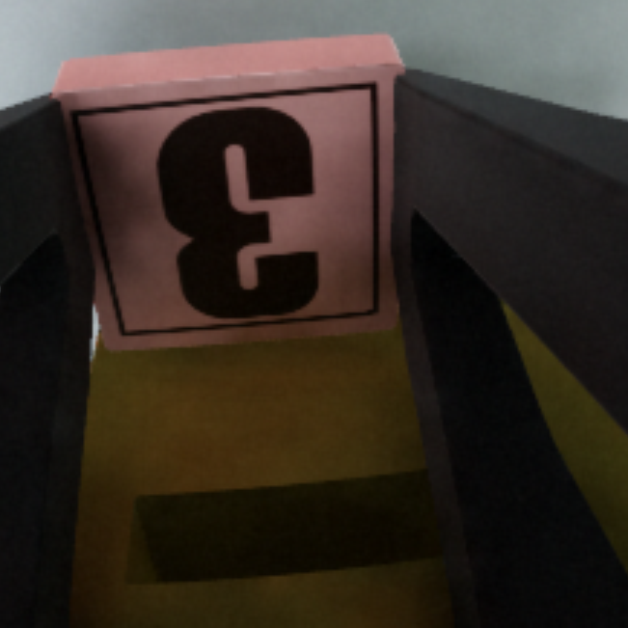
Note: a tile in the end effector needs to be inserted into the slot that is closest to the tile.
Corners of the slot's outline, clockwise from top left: (134, 495), (491, 460), (518, 545), (124, 584)
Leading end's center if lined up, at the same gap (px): (312, 464)
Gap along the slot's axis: 8.0 mm
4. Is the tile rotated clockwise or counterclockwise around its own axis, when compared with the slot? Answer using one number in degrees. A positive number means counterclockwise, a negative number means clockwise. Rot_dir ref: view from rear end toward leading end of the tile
+1
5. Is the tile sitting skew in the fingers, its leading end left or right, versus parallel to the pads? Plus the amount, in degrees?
0 deg
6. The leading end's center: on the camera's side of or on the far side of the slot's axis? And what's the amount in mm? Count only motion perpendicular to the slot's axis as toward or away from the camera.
Far side, 22.1 mm
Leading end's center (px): (249, 320)
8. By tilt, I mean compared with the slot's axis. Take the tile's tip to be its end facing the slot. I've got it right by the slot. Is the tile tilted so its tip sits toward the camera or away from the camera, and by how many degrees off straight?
Tip away from the camera, 8°
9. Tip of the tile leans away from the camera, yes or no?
Yes
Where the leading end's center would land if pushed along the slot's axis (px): (257, 379)
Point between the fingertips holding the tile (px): (234, 143)
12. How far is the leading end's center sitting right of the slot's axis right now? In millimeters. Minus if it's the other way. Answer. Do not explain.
-4.2
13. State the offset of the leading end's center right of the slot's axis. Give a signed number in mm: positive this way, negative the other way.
-4.2
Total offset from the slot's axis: 22.5 mm
